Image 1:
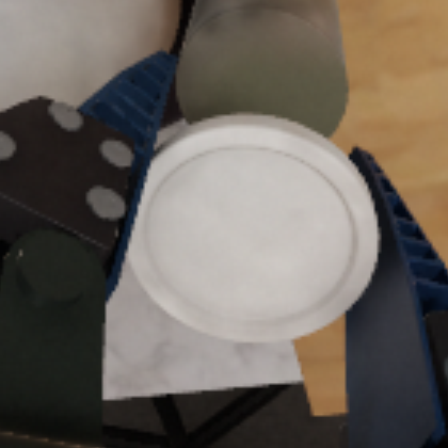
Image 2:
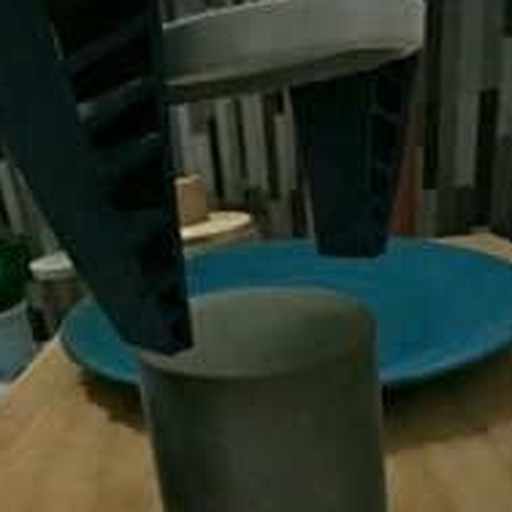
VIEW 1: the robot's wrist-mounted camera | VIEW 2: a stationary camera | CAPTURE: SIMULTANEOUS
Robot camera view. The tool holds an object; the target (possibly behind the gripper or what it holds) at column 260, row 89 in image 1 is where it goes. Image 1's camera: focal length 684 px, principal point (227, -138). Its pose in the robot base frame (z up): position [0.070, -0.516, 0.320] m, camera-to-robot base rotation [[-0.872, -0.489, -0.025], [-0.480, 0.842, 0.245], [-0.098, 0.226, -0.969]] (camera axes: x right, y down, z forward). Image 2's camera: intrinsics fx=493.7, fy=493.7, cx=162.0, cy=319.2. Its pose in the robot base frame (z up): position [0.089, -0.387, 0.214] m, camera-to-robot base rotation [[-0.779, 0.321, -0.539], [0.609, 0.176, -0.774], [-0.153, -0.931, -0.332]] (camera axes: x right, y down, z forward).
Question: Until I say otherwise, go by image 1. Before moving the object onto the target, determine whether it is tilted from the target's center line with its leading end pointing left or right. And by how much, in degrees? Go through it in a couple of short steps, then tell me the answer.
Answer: Leading end at (250, 219)
10 mm back along its center line: (247, 265)
If it were straight, that would be at (246, 265)
The difference has a component of 0.8 px right
At about 6.35 px/mm, that's 0.8 / 6.35 = 0.1 mm
Its back end leans asin(0.1 / 10) = 1° that way, so its leading end points left
So: left, 1°

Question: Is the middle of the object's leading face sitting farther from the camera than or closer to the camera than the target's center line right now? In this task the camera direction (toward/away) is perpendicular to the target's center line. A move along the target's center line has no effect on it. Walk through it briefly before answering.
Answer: Image 1: leading end at (250, 219), target at (260, 89)
Image 2: leading end at (249, 83), target at (248, 321)
Let g be the gap along the axis, d the offset away from image 1's camera, and s the offset to the right in image 1
s ≈ 0.3 mm
In image 1 it looks 21.4 mm out along the axis: 0.52 g + 0.85 d = 21.4
In image 2 it looks 32.3 mm out along the axis: 0.93 g - 0.12 d + 0.34 s = 32.3
Solving: g = 35.1 mm, d = 3.7 mm
So: farther
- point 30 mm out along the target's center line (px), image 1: (252, 181)
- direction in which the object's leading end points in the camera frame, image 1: [0.09, -0.22, 0.97]
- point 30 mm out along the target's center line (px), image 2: (228, 126)
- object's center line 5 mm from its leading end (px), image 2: (246, 42)
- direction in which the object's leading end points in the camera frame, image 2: [0.15, 0.94, 0.32]
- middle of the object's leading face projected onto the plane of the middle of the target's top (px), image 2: (270, 321)
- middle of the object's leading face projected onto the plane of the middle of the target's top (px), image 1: (260, 104)

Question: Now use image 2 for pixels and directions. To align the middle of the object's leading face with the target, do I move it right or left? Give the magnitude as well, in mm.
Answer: left, 3.5 mm
